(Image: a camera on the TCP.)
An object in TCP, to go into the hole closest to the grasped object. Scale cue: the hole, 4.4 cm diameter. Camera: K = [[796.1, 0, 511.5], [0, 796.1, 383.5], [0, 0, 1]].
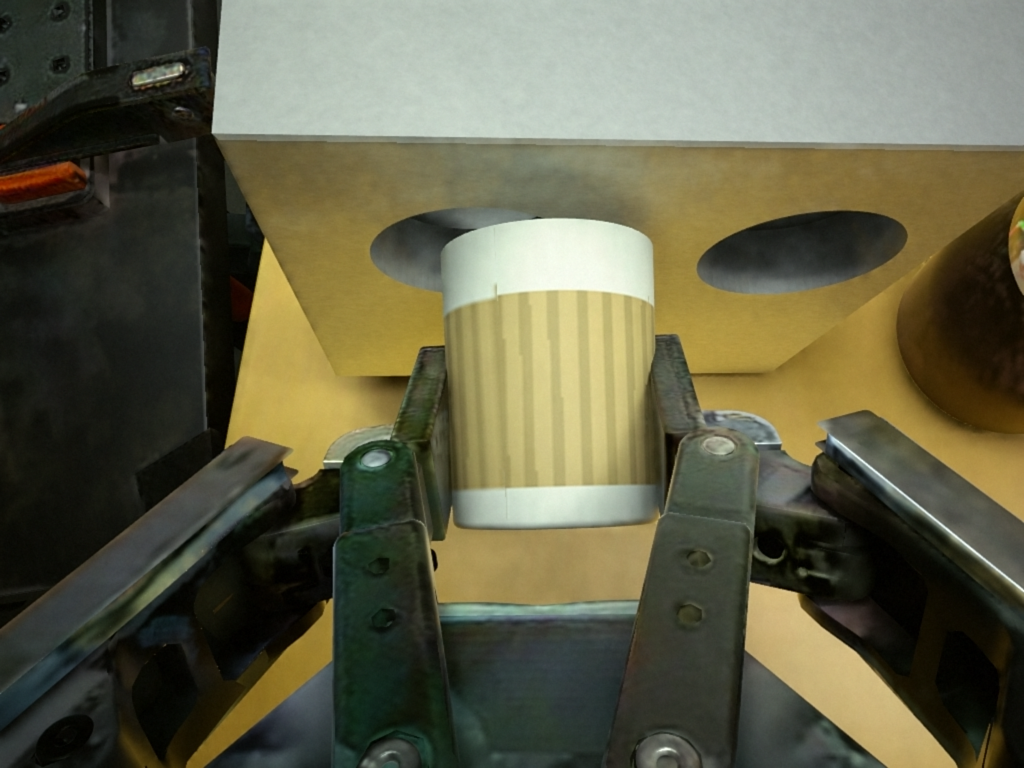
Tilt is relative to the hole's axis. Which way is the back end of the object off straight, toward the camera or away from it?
Away from the camera, by 6.9°.
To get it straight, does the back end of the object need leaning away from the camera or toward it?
Toward the camera
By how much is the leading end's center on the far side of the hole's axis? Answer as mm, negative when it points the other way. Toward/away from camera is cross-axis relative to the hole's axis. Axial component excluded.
-8.9
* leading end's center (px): (546, 255)
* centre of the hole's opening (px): (473, 256)
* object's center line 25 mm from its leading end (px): (550, 376)
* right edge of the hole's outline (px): (576, 253)
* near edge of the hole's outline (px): (467, 207)
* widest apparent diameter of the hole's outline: 207 px
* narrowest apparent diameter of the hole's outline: 87 px
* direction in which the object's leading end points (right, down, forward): [-0.03, -0.99, 0.14]
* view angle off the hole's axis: 65.6°
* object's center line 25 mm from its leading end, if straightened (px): (551, 373)
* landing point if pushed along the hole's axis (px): (545, 235)
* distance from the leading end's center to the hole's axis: 17.5 mm
